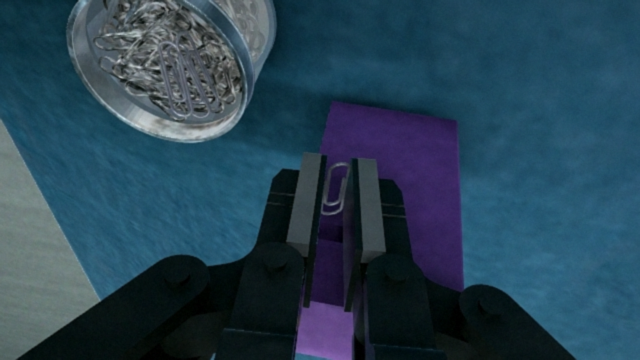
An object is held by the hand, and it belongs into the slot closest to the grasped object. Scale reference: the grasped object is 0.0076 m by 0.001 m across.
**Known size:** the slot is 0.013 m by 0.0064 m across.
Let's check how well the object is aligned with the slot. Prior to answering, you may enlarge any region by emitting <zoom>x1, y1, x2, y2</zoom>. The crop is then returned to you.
<zoom>270, 130, 420, 280</zoom>
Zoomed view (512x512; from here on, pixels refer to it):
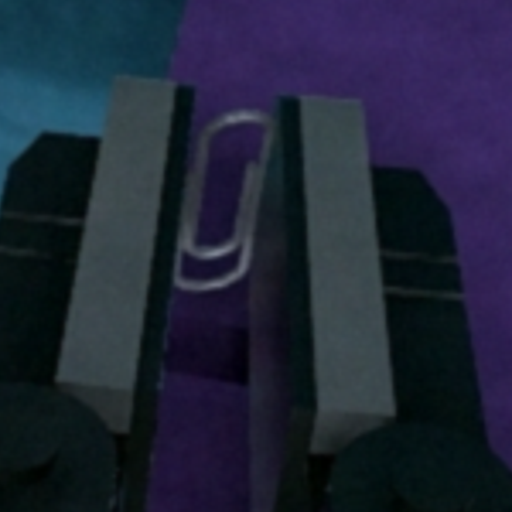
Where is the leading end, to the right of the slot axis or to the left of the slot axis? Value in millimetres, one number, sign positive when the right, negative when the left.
-2.4
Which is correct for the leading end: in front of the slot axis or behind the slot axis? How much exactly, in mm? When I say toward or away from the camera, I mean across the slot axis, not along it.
behind, 6.6 mm
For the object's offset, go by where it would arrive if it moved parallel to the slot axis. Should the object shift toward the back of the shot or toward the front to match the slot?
Toward the front
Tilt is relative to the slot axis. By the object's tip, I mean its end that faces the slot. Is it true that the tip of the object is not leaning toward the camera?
Yes
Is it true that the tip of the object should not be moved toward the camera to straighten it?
No
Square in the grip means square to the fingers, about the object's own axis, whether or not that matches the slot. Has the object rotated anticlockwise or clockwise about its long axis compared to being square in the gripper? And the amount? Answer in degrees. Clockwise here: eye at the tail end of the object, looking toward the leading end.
anticlockwise, 14.7 deg
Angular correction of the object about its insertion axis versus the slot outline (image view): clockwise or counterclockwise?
clockwise
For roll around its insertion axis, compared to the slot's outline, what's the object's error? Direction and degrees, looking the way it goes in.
Counterclockwise 20.4°
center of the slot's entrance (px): [223, 352]
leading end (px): [206, 287]
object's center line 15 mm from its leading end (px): [220, 204]
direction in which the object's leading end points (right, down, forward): [-0.06, 0.54, 0.84]
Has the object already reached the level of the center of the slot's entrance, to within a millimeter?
yes
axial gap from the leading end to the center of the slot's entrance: 0.9 mm
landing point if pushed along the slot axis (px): [205, 293]
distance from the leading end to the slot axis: 7.0 mm
